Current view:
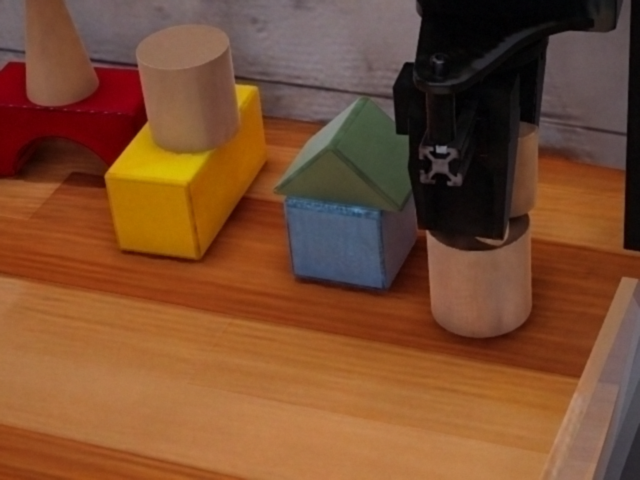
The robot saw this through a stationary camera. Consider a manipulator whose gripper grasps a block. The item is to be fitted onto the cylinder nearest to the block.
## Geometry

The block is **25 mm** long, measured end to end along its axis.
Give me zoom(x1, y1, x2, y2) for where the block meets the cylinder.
zoom(370, 130, 590, 350)
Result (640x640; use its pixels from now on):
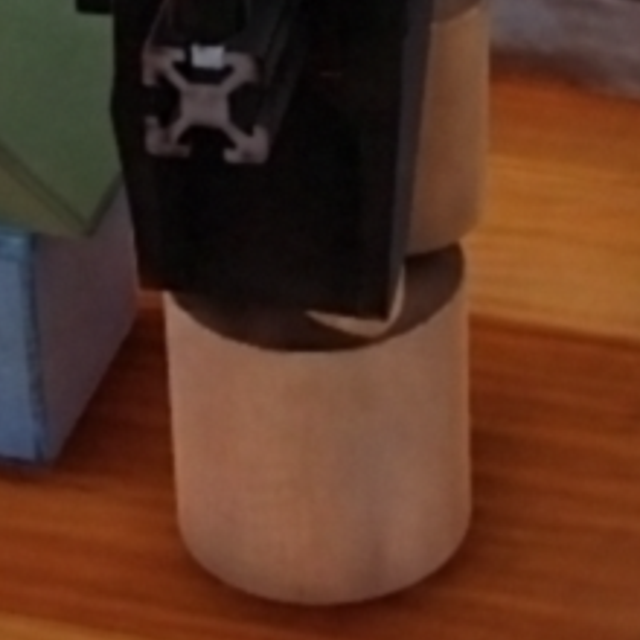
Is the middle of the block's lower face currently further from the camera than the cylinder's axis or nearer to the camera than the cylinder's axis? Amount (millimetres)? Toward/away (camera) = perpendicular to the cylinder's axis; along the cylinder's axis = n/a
0 mm
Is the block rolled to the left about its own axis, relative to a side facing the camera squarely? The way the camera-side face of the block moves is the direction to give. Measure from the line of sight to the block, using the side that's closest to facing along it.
yes
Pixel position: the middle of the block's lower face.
[320, 242]
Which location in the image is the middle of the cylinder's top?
[313, 263]
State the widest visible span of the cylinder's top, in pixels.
303
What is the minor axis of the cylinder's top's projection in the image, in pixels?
171
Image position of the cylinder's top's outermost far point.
[310, 179]
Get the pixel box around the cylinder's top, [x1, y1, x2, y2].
[163, 180, 465, 351]
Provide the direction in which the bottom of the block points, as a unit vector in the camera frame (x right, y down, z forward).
[0.07, 0.82, 0.57]
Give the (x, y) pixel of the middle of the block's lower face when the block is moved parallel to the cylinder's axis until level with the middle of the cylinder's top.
[321, 264]
